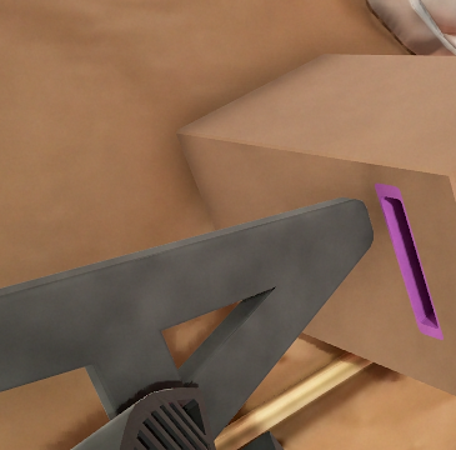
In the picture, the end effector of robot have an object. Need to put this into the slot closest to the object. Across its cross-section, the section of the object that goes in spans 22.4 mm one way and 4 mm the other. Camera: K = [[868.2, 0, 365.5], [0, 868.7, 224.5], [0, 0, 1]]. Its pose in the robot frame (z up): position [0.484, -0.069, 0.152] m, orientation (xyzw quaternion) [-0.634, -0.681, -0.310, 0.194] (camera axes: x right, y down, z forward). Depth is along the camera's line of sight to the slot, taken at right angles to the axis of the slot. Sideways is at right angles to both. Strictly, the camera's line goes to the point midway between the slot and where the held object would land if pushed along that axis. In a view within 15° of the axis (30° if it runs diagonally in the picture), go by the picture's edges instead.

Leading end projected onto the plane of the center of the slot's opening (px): [374, 209]

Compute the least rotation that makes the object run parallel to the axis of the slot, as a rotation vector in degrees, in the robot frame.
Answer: [4, 2, 2]

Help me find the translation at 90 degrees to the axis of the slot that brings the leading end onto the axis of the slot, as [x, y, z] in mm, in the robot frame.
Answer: [7.5, 4.2, 4.9]
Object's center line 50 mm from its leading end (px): [78, 416]

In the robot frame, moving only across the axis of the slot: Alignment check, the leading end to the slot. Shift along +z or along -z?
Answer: +z

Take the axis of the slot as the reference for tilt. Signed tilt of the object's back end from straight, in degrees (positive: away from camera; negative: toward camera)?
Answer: -5°

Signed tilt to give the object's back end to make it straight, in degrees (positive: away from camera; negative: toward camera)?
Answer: +5°
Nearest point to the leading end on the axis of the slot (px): [398, 272]
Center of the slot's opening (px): [410, 264]
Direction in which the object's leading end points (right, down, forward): [0.65, -0.46, 0.60]

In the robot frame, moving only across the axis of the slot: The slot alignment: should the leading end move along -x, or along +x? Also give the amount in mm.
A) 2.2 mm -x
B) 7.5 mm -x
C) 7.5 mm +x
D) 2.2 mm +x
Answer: C

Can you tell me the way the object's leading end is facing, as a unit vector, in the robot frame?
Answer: [-0.46, 0.88, -0.09]
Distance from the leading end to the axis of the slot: 9.9 mm
